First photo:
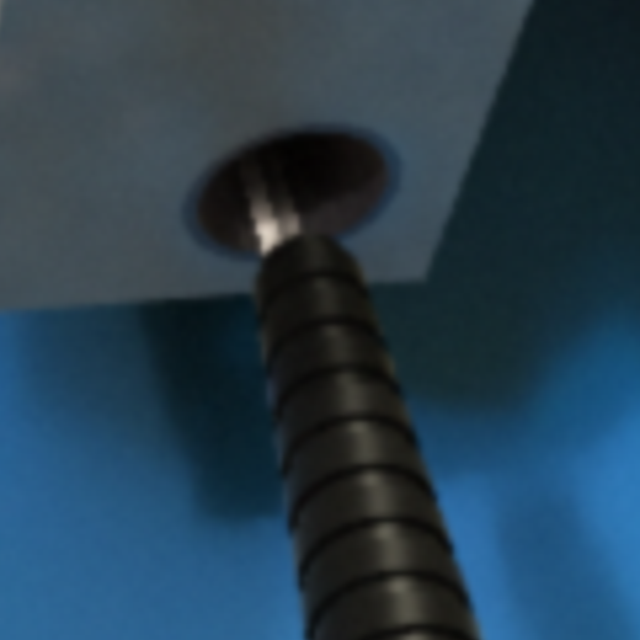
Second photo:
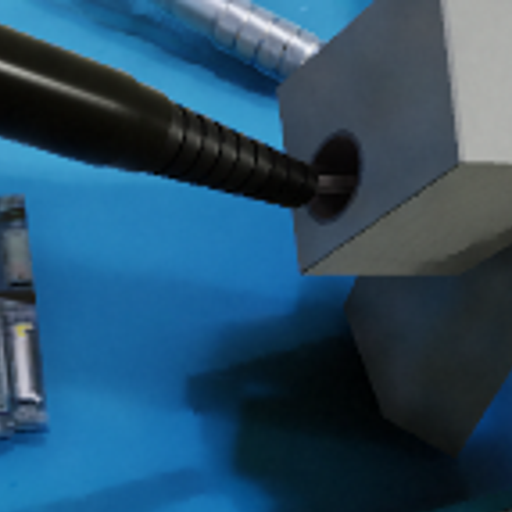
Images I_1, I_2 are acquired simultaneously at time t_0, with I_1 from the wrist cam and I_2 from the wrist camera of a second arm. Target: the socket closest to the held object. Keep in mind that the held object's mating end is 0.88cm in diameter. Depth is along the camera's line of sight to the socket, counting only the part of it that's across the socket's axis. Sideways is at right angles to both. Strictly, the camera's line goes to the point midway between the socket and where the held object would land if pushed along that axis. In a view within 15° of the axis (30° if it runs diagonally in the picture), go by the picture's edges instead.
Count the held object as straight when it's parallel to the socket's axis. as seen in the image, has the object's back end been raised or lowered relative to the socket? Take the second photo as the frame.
it's been raised.

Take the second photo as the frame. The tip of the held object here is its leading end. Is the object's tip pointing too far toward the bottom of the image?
Yes

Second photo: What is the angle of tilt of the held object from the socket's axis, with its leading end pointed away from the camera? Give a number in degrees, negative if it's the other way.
7

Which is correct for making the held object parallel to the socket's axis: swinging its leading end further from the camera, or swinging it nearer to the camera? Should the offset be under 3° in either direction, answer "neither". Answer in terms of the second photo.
Nearer

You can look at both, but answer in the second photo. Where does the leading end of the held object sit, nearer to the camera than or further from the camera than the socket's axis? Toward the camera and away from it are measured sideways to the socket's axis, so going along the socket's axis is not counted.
Further

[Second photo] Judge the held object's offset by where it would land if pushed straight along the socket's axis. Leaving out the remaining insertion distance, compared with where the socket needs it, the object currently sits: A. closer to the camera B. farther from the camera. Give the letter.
B

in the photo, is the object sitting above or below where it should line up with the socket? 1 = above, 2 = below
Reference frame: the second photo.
2

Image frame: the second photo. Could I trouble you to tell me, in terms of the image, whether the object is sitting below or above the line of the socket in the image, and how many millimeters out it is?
Below, 2 mm
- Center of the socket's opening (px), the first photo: [293, 194]
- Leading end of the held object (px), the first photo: [303, 264]
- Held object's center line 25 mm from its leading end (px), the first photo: [379, 584]
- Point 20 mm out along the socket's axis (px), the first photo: [377, 484]
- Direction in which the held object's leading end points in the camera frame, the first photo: [-0.17, -0.75, 0.64]
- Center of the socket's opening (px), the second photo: [333, 177]
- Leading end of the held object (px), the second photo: [306, 188]
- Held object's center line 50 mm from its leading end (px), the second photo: [74, 108]
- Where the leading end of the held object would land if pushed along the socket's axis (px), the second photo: [321, 189]
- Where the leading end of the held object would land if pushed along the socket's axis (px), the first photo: [290, 220]
